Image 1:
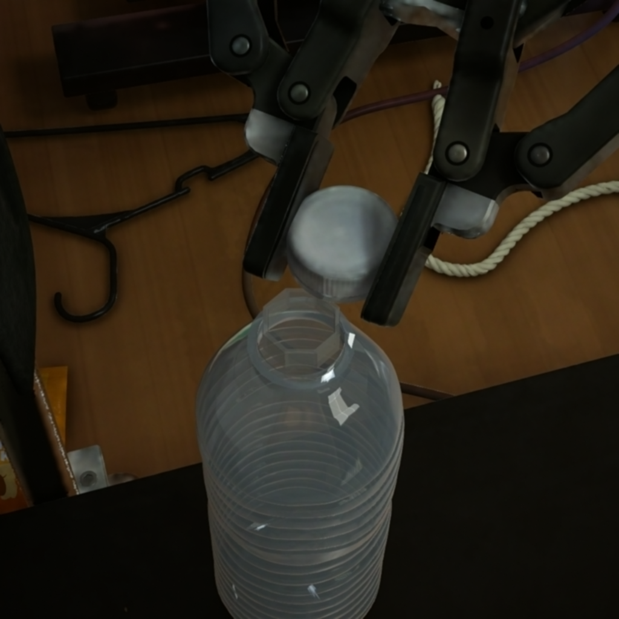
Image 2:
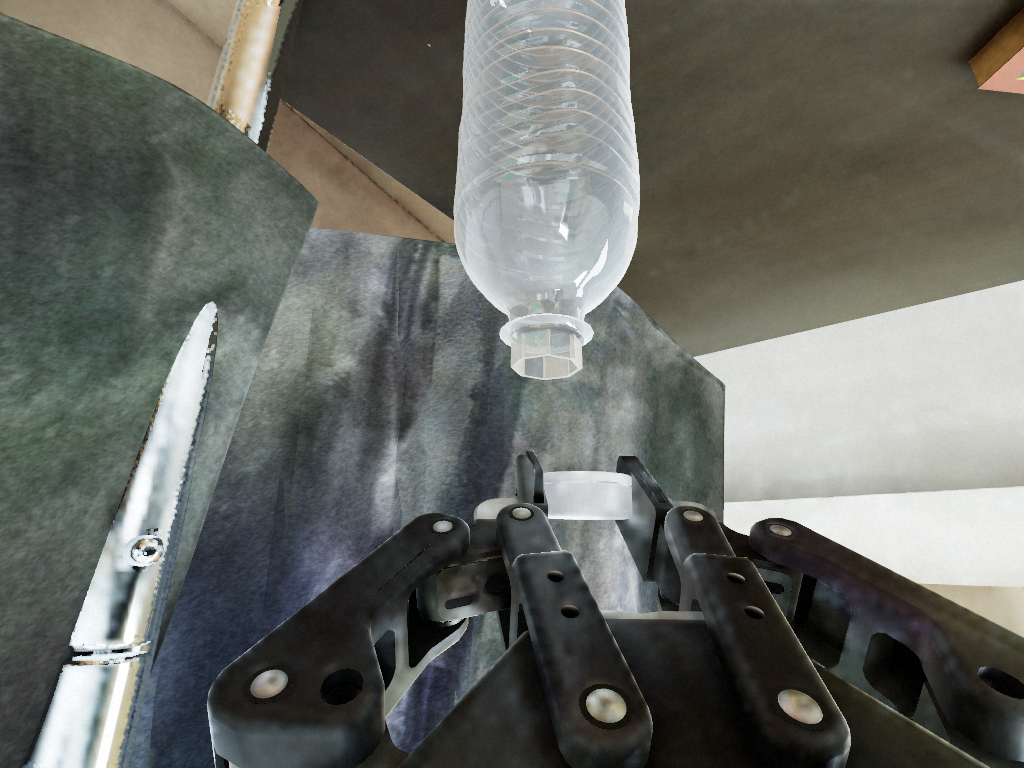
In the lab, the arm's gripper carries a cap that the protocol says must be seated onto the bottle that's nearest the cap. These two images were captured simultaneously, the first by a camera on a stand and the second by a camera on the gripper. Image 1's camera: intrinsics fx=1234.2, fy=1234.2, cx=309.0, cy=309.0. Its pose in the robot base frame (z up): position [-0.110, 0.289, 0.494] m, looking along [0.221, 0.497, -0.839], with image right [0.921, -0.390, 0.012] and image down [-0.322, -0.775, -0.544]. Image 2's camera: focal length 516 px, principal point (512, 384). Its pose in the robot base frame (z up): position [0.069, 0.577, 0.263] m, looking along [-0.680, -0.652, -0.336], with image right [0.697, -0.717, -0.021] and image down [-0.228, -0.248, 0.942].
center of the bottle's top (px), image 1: (301, 320)
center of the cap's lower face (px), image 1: (342, 255)
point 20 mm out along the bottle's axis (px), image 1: (302, 280)
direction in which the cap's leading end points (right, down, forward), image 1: [0.01, 0.50, 0.87]
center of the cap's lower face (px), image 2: (582, 476)
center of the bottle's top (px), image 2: (546, 368)
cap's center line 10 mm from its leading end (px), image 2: (583, 510)
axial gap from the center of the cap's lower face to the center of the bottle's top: 35.5 mm
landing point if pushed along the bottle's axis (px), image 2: (579, 367)
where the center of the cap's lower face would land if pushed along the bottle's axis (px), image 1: (338, 329)
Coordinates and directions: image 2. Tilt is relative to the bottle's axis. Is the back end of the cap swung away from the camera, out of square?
Yes
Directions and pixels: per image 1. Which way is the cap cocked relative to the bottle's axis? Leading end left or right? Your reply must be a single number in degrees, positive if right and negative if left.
1
